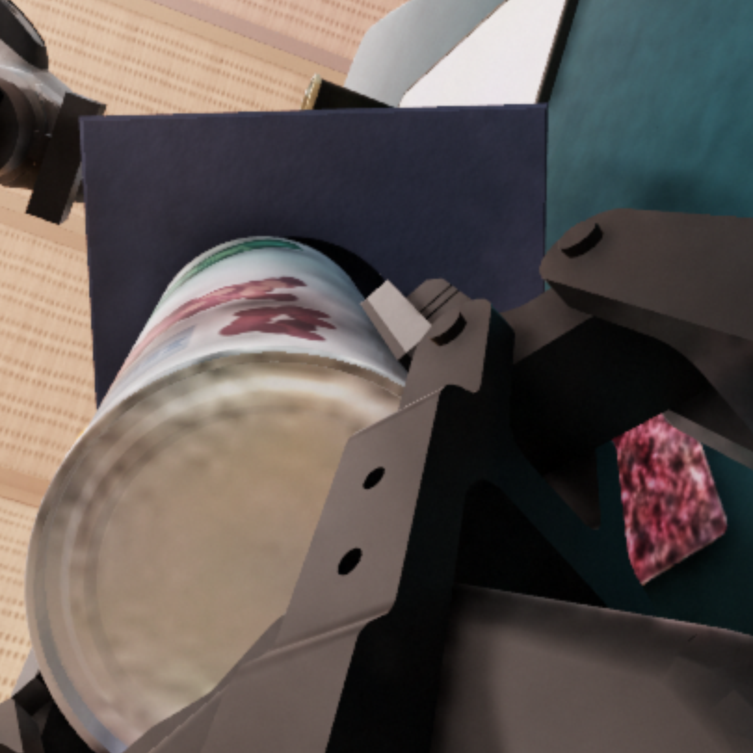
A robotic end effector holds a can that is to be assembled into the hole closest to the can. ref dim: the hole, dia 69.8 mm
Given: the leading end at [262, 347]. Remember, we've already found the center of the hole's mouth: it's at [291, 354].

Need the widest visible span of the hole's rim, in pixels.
238 px
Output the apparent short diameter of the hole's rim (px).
229 px
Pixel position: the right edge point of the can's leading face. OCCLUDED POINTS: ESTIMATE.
[373, 336]
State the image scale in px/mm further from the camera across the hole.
3.3
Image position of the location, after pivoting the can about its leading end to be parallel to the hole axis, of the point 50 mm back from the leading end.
[265, 418]
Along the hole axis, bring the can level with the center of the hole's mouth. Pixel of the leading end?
[262, 345]
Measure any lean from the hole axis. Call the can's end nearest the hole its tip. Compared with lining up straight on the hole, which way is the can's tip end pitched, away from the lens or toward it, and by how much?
Away from the lens, 2°
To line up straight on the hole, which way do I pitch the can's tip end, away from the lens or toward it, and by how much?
Toward the lens, 2°
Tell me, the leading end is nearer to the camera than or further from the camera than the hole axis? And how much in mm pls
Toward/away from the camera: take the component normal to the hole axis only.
nearer, 3.6 mm
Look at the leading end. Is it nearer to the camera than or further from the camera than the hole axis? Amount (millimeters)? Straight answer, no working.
nearer, 3.6 mm
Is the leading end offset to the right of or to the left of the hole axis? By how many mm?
left, 8.3 mm
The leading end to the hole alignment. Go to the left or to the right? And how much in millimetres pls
right, 8.3 mm
